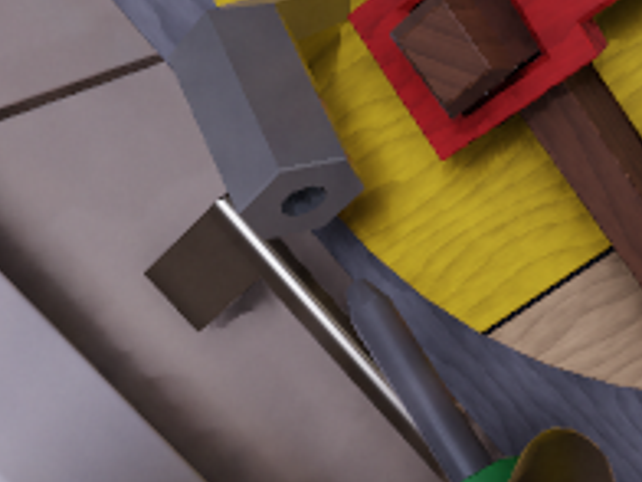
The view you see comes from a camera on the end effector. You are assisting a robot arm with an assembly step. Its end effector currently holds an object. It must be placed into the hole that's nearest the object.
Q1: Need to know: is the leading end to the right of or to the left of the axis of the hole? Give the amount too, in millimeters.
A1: right, 1.9 mm
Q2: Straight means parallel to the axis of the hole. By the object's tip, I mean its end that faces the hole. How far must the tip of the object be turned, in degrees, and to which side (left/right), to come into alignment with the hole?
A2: 7 degrees, right
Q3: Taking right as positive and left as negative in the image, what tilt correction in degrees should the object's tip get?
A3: 7°
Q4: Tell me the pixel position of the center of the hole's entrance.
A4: (303, 201)
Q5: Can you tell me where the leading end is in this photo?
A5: (355, 286)
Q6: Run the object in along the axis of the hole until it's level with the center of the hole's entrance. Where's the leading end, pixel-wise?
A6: (314, 197)
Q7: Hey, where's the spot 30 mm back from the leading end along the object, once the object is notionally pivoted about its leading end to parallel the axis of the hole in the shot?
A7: (431, 449)
